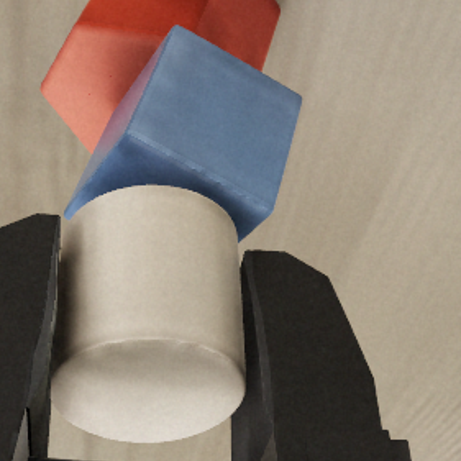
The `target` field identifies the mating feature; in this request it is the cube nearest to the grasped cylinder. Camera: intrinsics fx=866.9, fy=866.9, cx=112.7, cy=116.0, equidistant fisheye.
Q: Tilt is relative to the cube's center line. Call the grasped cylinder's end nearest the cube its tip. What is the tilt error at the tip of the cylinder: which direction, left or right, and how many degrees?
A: Left, 16°
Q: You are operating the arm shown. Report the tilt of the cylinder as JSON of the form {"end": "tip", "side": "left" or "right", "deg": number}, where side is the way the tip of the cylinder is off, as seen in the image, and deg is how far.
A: {"end": "tip", "side": "left", "deg": 16}
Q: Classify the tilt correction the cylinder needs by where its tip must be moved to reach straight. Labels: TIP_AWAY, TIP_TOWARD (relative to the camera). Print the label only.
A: TIP_TOWARD
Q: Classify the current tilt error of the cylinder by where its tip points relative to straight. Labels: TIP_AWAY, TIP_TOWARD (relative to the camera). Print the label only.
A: TIP_AWAY
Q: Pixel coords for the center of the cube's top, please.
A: (160, 217)
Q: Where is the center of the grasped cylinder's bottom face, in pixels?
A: (150, 246)
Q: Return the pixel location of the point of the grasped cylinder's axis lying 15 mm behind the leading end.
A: (149, 318)
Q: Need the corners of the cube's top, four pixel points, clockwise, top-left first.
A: (124, 128), (275, 214), (189, 290), (59, 218)
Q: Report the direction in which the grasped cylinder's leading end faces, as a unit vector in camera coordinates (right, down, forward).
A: [0.03, -0.65, 0.76]
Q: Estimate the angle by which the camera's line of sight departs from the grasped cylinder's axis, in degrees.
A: 49
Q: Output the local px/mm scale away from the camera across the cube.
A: 3.5
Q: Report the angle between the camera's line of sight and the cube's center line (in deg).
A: 53
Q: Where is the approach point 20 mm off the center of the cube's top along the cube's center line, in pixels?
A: (122, 310)
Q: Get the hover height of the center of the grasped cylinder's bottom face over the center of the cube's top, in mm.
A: 6.6
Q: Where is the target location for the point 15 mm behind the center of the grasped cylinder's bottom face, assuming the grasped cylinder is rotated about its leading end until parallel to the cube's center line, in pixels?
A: (121, 318)
